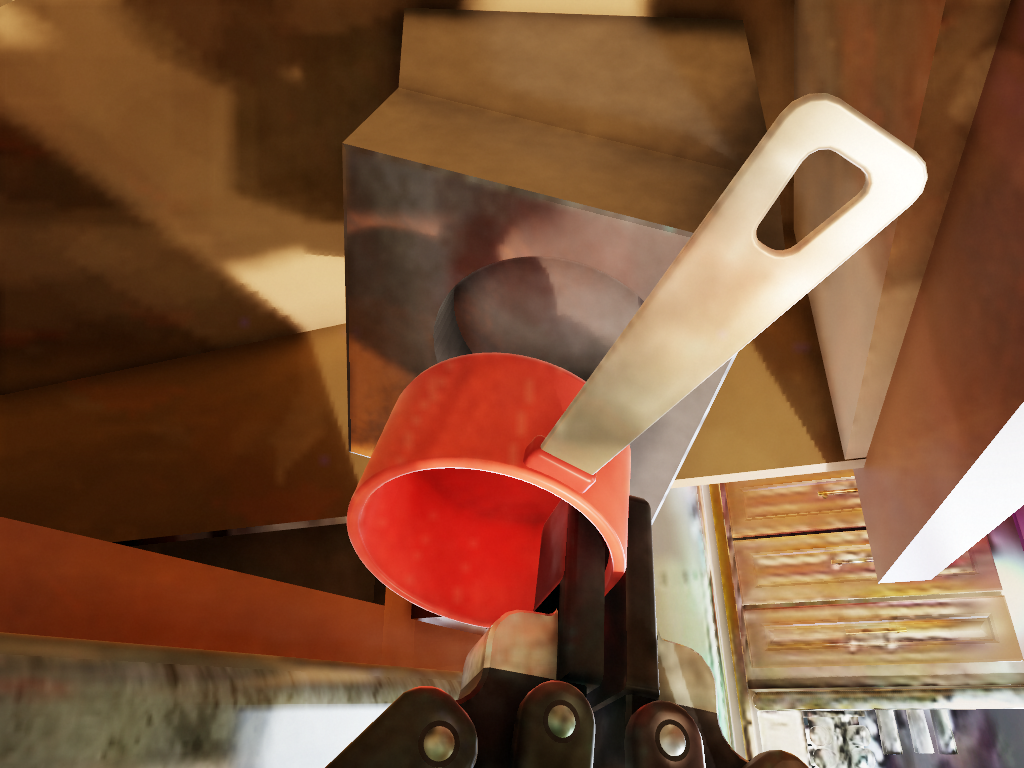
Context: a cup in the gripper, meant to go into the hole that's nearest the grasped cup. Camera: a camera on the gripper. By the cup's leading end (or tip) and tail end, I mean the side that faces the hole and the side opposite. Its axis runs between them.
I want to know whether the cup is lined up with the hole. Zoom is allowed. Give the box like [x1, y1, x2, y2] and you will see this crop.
[290, 140, 760, 610]
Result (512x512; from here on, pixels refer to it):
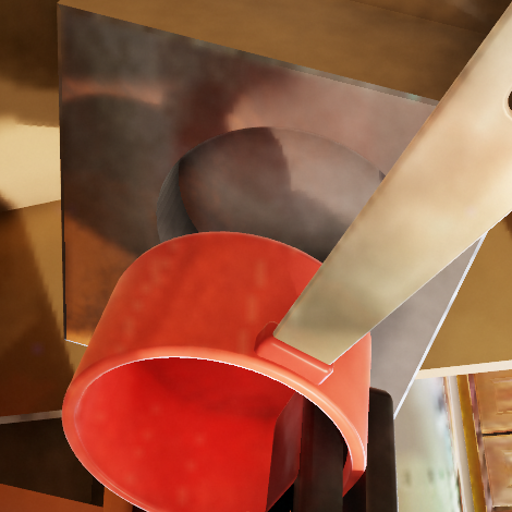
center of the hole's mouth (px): (282, 241)
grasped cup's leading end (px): (241, 324)
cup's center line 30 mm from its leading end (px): (210, 449)
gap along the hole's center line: 23 mm
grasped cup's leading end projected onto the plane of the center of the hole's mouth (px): (264, 252)
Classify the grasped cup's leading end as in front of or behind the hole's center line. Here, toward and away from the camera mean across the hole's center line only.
behind
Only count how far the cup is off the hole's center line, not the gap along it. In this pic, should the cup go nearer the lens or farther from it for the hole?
Nearer
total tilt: 3°
